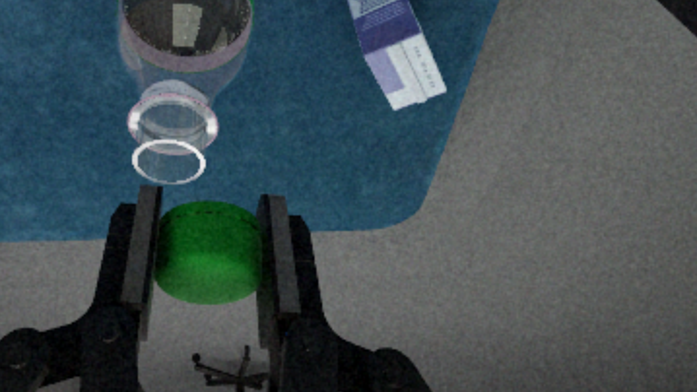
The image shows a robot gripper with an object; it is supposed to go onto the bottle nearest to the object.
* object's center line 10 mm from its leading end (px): x=208, y=260
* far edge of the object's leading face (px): x=205, y=254
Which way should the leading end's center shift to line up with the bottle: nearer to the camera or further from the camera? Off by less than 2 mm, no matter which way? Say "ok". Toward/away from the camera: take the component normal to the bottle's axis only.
further
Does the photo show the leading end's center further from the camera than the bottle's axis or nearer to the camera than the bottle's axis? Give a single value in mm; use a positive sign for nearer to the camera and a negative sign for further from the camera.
3.2
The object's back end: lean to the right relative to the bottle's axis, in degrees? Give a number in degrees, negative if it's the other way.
0
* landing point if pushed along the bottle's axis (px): x=212, y=160
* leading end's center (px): x=209, y=229
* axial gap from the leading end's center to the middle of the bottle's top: 25.8 mm
